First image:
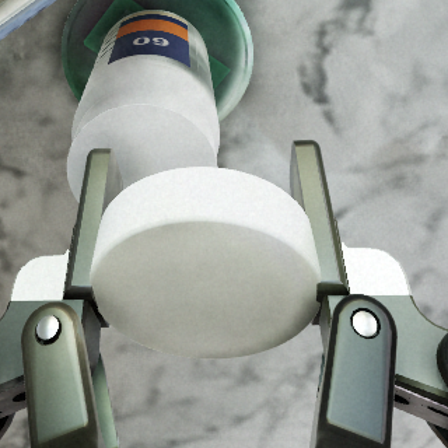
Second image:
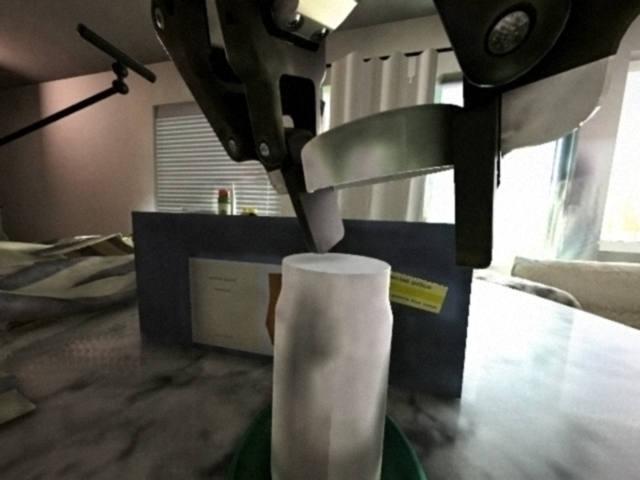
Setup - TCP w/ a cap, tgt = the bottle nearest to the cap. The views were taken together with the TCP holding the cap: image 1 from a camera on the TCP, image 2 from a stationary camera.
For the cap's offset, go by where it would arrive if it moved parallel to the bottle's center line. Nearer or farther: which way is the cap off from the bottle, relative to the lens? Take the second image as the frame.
Nearer

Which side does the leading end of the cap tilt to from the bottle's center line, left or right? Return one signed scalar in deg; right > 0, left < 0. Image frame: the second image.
10

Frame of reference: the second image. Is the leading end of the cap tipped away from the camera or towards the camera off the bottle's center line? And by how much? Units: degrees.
9° away

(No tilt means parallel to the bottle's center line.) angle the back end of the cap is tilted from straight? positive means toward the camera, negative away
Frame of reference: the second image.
+9°

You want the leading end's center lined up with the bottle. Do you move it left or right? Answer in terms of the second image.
Left

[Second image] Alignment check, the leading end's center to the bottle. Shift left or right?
Left

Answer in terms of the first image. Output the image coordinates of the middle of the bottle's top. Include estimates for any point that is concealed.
(141, 172)

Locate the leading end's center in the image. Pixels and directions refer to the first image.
(204, 243)

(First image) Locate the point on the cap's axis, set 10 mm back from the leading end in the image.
(204, 283)

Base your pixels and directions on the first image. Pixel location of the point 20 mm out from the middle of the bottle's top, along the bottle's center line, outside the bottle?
(137, 217)

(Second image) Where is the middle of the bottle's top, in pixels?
(335, 260)

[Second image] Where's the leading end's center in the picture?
(377, 181)

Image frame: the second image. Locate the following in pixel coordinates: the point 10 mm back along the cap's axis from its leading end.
(375, 150)

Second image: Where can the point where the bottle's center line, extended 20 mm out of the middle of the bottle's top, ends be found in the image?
(338, 212)

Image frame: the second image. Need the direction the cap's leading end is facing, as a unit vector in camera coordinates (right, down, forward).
[0.15, 0.97, 0.20]

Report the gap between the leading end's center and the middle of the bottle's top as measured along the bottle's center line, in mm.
30.5

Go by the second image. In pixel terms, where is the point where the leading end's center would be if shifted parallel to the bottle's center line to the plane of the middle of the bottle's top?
(371, 267)

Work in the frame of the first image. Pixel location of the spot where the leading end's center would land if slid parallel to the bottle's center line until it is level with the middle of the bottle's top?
(199, 170)

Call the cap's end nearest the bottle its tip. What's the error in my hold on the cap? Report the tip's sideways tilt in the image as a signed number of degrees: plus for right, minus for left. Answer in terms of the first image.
3°
